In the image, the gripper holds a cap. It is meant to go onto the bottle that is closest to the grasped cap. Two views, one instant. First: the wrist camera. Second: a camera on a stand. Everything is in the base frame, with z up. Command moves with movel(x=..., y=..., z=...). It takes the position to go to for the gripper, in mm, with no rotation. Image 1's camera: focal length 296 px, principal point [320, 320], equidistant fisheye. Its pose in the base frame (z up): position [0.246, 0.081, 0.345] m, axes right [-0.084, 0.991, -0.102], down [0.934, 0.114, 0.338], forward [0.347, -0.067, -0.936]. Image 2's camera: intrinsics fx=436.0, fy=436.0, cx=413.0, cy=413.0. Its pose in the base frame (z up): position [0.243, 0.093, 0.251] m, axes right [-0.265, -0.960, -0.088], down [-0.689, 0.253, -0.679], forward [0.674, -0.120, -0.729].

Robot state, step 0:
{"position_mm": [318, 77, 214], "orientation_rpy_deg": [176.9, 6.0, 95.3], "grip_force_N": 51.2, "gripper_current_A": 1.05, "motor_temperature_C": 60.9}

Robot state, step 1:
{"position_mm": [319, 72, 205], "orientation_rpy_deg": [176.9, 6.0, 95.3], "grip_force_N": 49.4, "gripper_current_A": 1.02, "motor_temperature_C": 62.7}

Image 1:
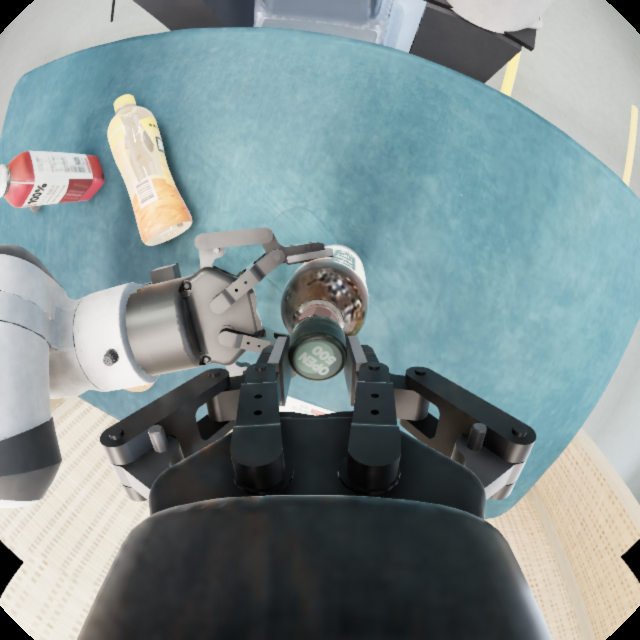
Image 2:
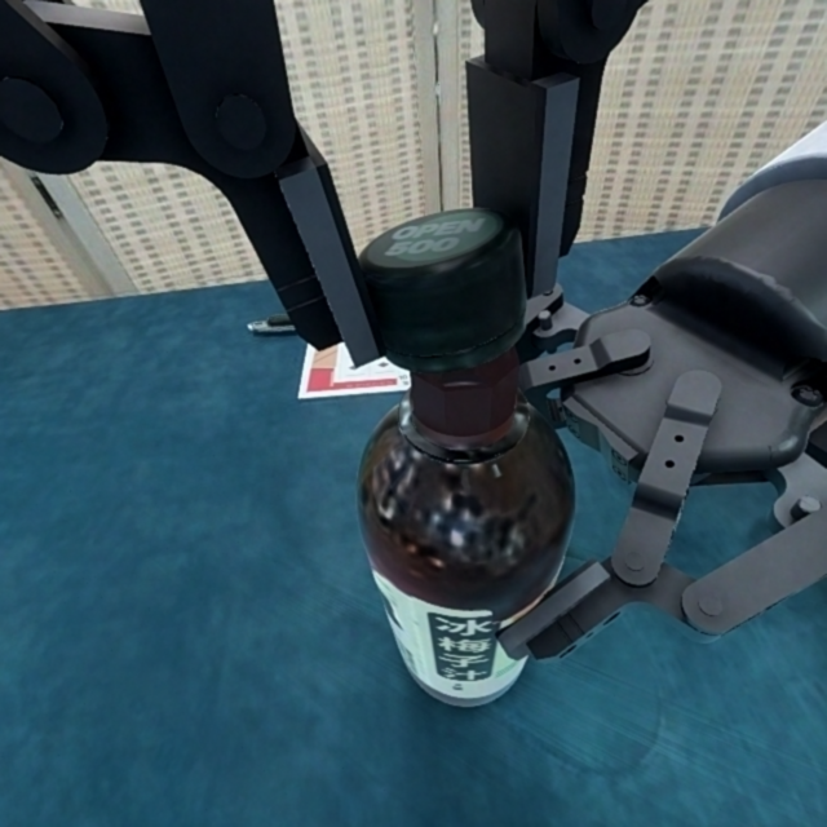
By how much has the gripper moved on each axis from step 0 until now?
[1, -5, -9]
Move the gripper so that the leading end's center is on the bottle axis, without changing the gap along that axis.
movel(x=319, y=70, z=205)
